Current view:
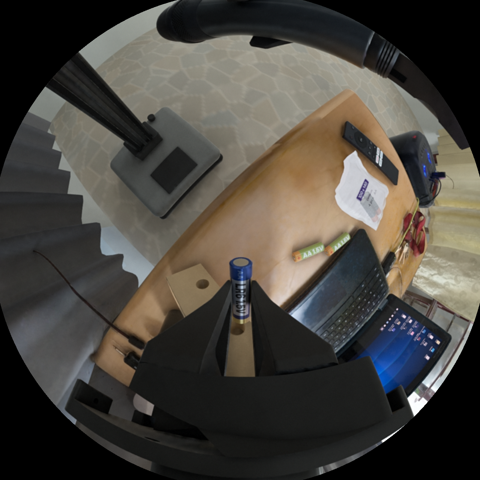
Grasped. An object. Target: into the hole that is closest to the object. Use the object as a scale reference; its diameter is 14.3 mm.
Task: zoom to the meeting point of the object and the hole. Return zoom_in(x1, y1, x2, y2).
zoom_in(190, 260, 290, 360)
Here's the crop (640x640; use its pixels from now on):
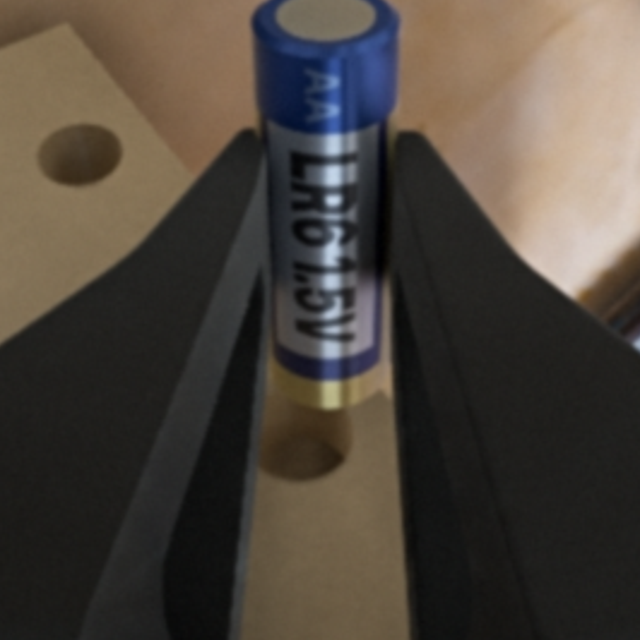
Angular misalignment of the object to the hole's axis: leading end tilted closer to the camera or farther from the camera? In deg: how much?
10 deg closer
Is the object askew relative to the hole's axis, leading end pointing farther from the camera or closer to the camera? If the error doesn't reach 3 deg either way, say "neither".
closer
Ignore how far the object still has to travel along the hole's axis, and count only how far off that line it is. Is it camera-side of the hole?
Yes.
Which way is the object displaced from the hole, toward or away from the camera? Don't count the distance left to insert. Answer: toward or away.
toward
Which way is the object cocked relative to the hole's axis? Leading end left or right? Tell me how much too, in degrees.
0 deg
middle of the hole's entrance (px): [298, 433]
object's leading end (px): [328, 370]
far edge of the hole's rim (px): [297, 387]
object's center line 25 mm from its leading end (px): [327, 217]
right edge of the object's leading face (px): [388, 368]
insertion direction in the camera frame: [0.01, 0.85, 0.53]
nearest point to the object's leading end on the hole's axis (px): [295, 357]
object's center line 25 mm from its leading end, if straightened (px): [328, 245]
